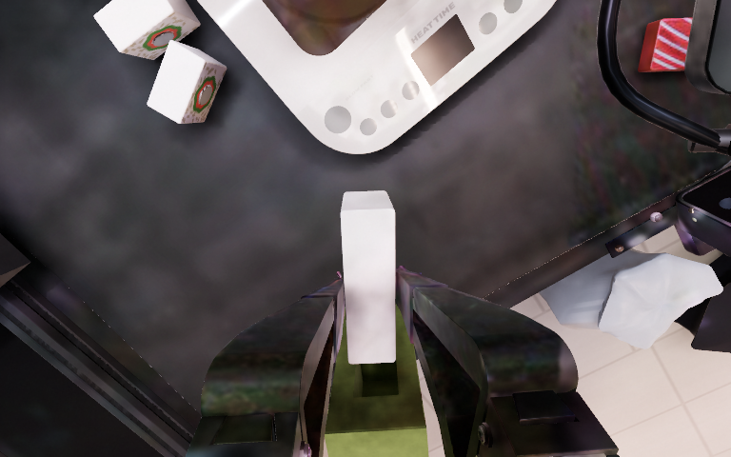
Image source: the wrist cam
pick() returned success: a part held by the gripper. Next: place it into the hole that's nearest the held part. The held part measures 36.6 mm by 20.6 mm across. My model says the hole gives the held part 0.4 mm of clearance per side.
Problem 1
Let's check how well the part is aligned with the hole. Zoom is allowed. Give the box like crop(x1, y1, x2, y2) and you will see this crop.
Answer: crop(170, 57, 570, 457)
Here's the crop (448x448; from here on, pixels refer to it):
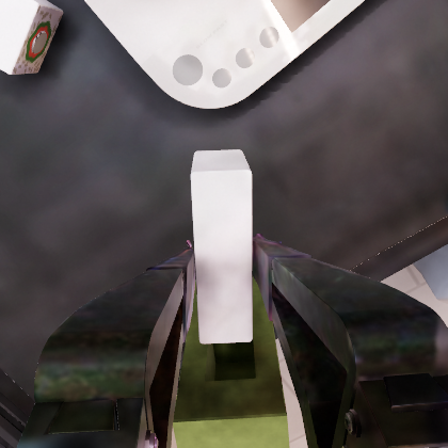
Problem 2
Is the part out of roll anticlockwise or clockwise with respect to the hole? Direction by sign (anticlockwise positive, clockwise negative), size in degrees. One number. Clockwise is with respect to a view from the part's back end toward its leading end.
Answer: +4
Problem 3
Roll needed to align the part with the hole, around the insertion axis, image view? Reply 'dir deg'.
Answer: cw 4
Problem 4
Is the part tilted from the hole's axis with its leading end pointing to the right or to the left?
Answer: Left
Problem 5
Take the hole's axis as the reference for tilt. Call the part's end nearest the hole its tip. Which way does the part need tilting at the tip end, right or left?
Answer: Right
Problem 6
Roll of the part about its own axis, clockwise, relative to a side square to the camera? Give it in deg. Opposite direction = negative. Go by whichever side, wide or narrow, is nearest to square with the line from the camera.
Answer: -1
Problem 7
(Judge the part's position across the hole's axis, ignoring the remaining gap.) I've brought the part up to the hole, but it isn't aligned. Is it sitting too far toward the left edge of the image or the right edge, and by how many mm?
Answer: The left edge, 0.8 mm
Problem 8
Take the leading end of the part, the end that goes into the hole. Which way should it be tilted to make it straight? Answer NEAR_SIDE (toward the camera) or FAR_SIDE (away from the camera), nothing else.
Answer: FAR_SIDE
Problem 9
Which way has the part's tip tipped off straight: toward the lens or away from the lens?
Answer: Toward the lens, by 2°.
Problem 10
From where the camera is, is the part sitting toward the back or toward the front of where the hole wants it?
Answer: front
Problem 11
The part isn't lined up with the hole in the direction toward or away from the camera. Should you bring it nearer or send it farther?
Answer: Farther
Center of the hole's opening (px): (230, 348)
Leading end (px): (224, 315)
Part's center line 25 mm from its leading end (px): (222, 262)
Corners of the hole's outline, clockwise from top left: (209, 323), (251, 320), (255, 378), (204, 381)
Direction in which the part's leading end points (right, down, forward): [0.03, 0.96, 0.29]
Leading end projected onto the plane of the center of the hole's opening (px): (229, 356)
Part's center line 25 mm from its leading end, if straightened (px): (217, 264)
